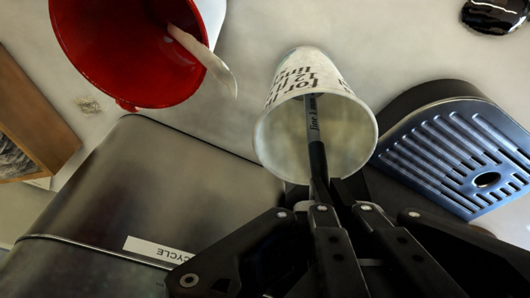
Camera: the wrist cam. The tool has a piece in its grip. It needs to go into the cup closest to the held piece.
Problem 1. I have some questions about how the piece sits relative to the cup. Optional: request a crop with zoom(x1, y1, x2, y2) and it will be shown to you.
zoom(220, 50, 420, 250)
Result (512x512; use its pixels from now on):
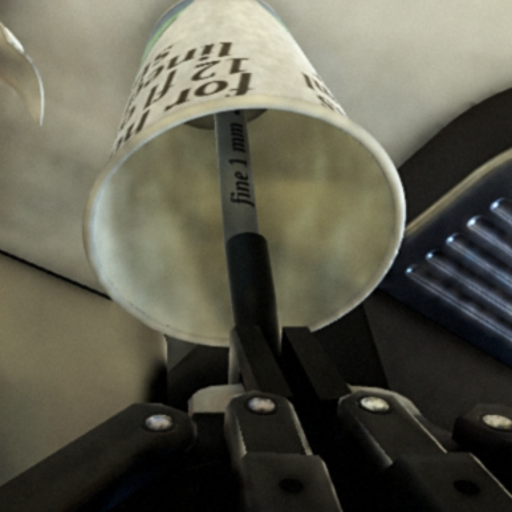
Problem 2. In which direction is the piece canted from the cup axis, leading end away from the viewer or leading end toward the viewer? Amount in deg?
8 degrees toward
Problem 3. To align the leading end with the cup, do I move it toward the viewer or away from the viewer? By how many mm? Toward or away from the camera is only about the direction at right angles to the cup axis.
0.6 mm toward
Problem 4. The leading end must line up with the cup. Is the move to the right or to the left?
left
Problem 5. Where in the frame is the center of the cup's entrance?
(239, 242)
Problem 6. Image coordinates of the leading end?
(246, 246)
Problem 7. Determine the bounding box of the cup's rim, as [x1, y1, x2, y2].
[93, 109, 394, 342]
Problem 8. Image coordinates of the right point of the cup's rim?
(395, 220)
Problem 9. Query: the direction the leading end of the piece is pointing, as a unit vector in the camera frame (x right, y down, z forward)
[0.02, -0.75, 0.66]
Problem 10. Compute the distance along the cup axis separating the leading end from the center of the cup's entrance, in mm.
1.5
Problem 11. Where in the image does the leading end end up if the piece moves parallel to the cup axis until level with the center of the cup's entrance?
(245, 243)
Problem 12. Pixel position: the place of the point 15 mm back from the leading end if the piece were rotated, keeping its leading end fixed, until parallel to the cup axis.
(251, 282)
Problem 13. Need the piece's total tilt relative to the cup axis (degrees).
8
